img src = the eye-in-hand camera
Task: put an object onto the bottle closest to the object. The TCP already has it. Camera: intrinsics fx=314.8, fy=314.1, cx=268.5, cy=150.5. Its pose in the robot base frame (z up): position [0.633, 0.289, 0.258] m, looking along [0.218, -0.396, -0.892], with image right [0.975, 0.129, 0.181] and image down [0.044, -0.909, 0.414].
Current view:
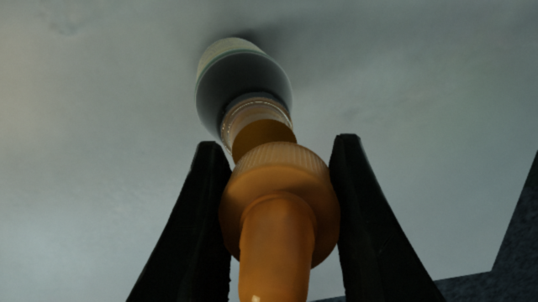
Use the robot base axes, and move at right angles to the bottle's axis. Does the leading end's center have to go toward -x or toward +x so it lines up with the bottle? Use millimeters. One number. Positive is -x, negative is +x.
-0.4
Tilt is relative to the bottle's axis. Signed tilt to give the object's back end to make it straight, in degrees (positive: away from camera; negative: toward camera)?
+14°
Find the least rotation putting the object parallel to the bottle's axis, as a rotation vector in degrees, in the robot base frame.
[7, 16, 0]
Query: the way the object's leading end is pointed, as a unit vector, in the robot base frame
[0.27, -0.12, -0.96]
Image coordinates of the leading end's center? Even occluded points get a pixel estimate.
(281, 191)
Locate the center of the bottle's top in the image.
(265, 150)
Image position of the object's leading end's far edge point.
(297, 236)
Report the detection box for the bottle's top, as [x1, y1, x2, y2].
[231, 118, 297, 179]
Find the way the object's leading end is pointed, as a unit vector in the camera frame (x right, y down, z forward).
[0.07, -0.27, 0.96]
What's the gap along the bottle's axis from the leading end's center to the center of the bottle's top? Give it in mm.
29.8 mm
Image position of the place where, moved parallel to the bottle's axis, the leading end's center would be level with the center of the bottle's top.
(264, 150)
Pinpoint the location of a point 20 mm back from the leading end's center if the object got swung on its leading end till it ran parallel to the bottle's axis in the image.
(299, 236)
